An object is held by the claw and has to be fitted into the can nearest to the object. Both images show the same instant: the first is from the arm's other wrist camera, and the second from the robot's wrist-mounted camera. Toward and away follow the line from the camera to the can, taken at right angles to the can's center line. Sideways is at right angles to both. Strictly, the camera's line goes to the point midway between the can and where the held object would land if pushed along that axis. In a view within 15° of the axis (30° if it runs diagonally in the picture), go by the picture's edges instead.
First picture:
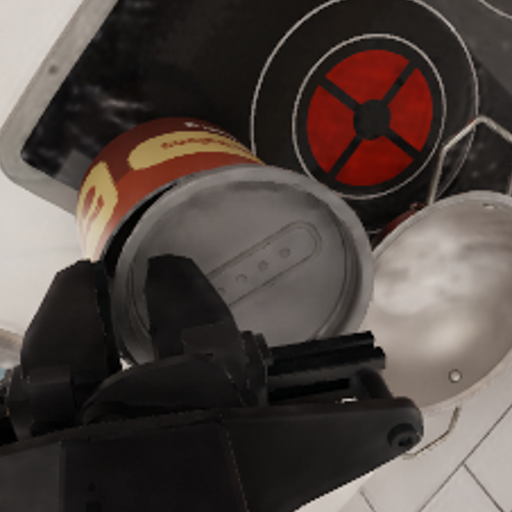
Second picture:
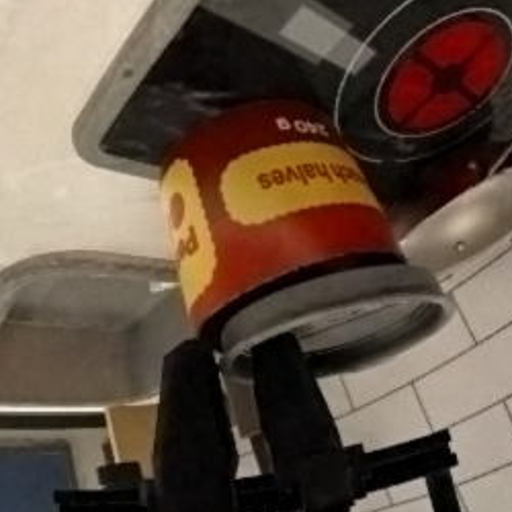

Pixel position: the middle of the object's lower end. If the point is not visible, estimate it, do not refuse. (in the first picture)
x=240, y=276
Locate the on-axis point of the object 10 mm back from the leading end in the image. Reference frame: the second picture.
x=340, y=348
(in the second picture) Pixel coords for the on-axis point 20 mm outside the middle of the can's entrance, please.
x=329, y=373
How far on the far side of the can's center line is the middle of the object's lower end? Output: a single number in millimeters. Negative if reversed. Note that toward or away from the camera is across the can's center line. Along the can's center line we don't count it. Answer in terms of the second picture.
-3.0
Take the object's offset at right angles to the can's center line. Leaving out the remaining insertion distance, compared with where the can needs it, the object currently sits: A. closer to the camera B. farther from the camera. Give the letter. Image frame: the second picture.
A
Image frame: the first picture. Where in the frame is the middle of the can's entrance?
x=215, y=285
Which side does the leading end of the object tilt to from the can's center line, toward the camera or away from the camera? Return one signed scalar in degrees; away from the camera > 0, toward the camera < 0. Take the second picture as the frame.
2
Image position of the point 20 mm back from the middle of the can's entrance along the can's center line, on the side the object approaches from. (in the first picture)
x=238, y=323
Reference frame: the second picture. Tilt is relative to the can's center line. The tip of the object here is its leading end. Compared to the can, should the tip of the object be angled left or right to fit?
Left.
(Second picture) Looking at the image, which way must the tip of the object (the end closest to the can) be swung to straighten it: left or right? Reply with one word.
left
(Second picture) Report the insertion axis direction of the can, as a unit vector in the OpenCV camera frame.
[-0.28, -0.73, 0.62]
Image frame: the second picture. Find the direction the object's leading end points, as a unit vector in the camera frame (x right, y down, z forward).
[-0.16, -0.74, 0.65]
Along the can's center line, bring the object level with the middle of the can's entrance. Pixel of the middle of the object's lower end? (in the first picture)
x=234, y=267
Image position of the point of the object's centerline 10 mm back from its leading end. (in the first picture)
x=247, y=295
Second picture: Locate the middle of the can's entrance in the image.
x=305, y=310
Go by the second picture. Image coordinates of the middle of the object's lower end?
x=331, y=315
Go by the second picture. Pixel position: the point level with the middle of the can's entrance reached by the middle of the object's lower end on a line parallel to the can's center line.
x=325, y=299
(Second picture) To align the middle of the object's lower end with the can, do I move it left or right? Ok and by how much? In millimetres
Left, 6.3 mm
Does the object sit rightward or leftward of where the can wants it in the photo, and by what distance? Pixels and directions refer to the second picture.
Rightward, 6.3 mm
